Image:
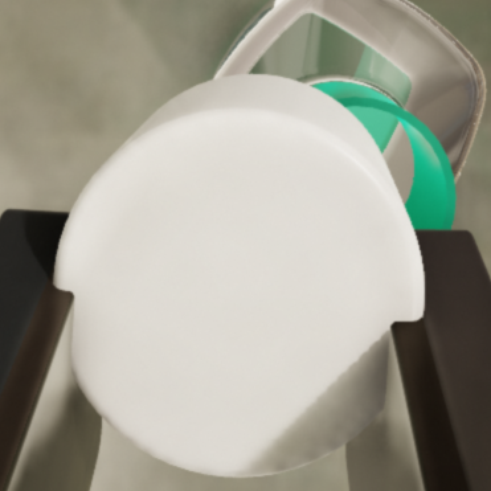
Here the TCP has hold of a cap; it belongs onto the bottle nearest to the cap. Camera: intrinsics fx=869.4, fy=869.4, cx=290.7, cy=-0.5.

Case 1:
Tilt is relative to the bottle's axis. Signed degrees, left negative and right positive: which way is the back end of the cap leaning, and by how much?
-4°
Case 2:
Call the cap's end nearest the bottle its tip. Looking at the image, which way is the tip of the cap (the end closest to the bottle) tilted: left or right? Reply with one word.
right
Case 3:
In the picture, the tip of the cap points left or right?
right
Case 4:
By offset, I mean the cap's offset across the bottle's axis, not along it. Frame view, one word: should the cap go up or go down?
down
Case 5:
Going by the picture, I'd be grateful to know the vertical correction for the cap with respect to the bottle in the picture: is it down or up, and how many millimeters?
Down, 2 mm
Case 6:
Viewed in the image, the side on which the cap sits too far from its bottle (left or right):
Left
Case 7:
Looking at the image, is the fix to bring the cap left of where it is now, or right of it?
The fix is to bring it right.
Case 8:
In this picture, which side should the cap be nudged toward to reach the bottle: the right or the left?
It should be nudged toward the right.
